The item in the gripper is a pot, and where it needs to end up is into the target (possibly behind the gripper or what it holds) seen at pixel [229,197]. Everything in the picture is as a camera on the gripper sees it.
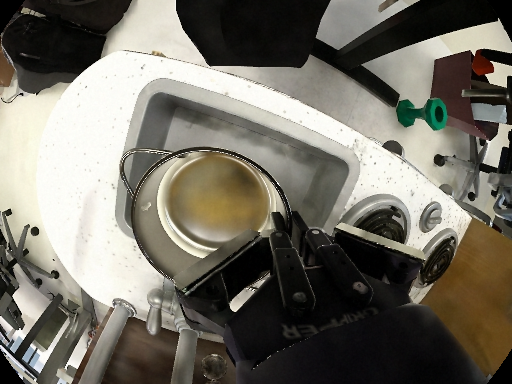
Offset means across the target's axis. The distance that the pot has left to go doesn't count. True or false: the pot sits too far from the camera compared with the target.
True

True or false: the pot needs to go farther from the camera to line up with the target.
False
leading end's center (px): [216, 204]
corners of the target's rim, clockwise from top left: [151, 89], [353, 165], [294, 278], [122, 224]
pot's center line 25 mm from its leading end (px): [213, 214]
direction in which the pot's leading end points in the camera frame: [-0.06, -0.31, 0.95]
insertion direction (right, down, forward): [-0.07, -0.31, 0.95]
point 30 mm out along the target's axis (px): [228, 208]

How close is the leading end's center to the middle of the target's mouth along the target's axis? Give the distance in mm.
Unclear from this far: roughly 0 to 9 mm. A closer look would help.
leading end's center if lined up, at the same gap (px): [229, 198]
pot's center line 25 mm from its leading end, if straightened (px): [214, 214]
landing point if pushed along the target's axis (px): [217, 203]
